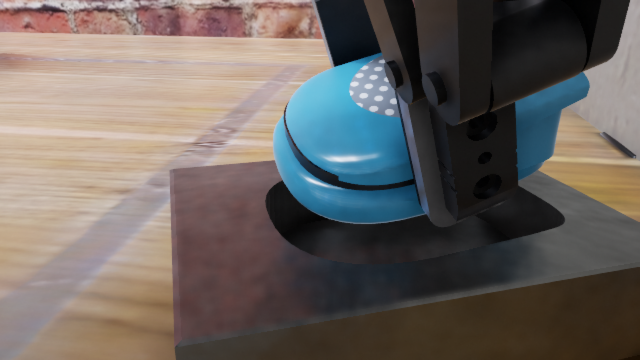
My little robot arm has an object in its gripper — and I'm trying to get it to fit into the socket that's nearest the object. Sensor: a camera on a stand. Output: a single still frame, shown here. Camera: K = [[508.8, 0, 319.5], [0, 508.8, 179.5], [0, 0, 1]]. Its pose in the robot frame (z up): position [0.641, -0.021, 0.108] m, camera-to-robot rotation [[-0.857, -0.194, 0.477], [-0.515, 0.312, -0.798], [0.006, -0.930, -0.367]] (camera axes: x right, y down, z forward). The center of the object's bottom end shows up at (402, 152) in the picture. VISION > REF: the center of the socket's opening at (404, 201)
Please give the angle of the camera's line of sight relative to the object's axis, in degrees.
56°

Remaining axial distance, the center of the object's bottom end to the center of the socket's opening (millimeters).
9.9 mm

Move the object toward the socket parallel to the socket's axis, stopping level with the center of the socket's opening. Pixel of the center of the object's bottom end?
(400, 184)

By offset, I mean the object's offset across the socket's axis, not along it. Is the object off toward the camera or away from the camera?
away from the camera

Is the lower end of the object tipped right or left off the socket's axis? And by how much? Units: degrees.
0°

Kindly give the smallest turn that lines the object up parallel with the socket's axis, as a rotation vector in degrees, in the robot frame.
[14, 6, 0]

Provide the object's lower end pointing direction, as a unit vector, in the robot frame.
[0.10, -0.25, -0.96]

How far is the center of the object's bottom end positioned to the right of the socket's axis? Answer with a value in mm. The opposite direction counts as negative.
-1.6

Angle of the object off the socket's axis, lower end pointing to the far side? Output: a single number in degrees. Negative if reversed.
16

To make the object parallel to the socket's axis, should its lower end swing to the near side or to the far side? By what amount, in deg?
Near side, 16°

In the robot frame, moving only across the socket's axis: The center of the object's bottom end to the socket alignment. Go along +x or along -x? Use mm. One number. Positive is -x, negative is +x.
6.1

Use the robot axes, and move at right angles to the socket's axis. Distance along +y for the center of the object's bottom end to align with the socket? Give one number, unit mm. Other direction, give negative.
11.5
